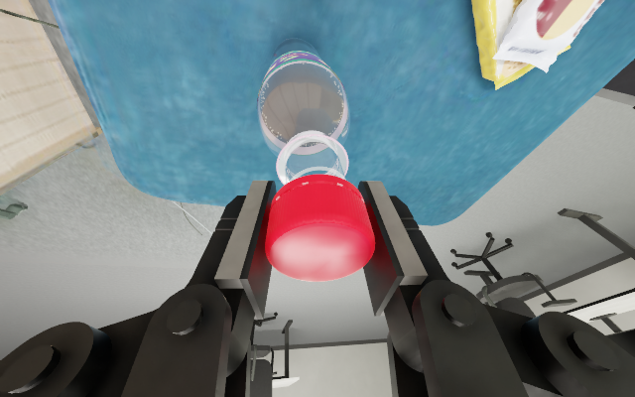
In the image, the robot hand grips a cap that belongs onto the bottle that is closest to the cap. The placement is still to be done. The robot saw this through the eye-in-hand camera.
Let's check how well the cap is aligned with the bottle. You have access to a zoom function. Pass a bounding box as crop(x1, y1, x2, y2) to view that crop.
crop(200, 60, 420, 280)
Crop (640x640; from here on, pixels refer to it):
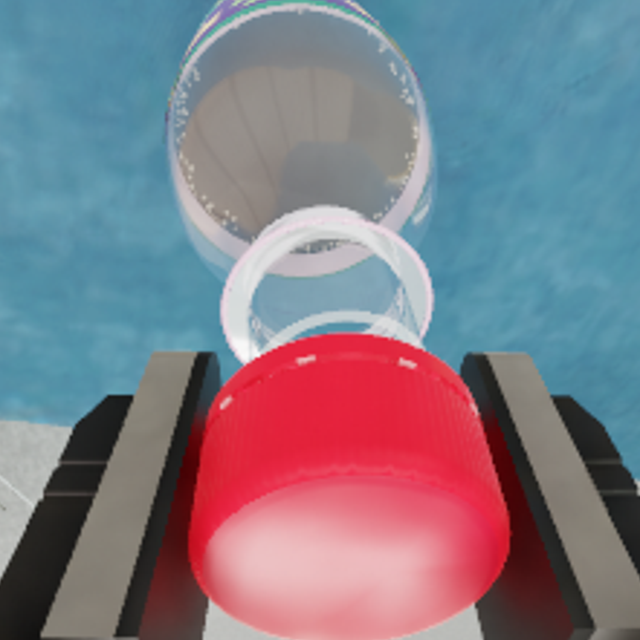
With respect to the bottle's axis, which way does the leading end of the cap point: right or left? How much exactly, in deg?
right, 3 degrees
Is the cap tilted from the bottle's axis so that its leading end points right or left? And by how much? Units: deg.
right, 3 degrees
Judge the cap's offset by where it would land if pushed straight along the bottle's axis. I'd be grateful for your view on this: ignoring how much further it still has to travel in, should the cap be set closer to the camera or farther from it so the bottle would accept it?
farther
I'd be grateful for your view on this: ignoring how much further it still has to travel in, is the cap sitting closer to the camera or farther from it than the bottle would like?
closer
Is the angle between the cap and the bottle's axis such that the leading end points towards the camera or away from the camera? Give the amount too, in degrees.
away, 3 degrees
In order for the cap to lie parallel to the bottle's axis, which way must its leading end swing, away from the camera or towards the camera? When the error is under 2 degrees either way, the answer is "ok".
towards
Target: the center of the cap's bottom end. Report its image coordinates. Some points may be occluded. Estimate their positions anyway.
(343,444)
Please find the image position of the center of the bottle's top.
(341,386)
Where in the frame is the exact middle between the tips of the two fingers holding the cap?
(341,442)
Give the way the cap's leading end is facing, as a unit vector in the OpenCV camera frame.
[-0.05, -0.65, 0.76]
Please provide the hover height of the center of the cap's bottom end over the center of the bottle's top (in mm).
14.5 mm
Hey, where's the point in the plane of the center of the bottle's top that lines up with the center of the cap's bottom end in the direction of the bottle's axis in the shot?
(330,363)
